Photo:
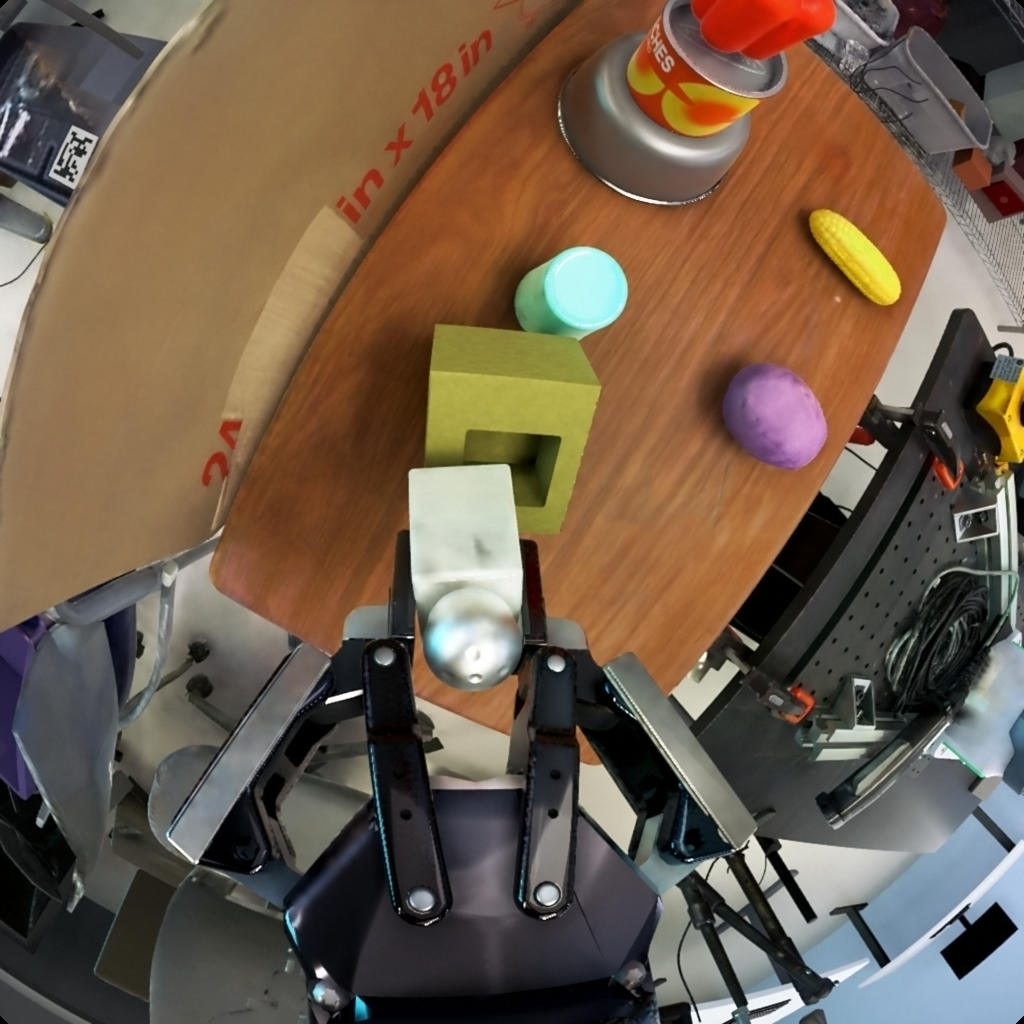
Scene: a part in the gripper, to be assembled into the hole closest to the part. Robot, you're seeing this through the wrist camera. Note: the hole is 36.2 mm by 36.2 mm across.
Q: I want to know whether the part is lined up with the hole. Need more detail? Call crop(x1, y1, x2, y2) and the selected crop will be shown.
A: crop(260, 310, 710, 760)
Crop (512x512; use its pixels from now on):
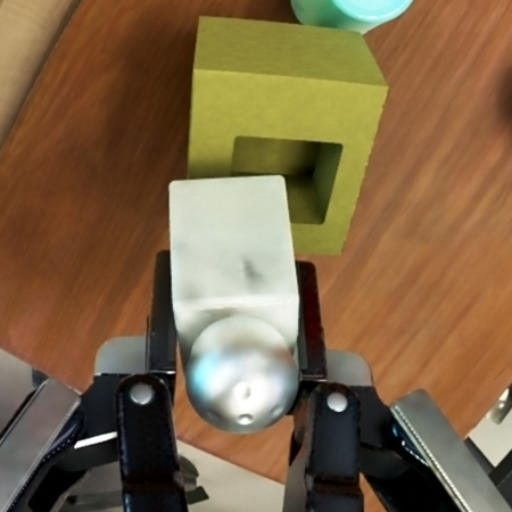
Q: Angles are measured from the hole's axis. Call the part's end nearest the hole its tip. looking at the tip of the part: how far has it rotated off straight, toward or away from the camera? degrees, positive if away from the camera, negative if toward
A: +11°
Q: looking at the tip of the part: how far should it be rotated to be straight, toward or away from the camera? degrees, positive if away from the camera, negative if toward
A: -11°
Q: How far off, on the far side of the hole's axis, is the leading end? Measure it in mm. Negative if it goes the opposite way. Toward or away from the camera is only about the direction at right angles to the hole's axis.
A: 1.7
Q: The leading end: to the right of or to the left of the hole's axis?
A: left
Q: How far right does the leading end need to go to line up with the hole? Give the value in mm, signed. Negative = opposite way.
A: 18.7
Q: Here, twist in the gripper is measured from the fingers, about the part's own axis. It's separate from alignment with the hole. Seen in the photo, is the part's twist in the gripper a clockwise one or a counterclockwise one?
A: It's a counterclockwise twist.
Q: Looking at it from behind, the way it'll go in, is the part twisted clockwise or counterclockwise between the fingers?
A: counterclockwise
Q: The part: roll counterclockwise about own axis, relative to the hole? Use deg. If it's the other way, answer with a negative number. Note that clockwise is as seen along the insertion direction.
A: 7
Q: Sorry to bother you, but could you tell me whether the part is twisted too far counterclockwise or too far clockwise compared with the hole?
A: Counterclockwise
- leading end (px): [228, 225]
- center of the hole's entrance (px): [282, 183]
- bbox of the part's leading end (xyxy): [169, 173, 284, 273]
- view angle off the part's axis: 31 deg
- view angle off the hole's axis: 38 deg
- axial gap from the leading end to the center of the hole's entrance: 17.8 mm
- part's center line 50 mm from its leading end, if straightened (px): [232, 355]
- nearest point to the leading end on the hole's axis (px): [287, 217]
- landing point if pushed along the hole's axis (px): [228, 191]
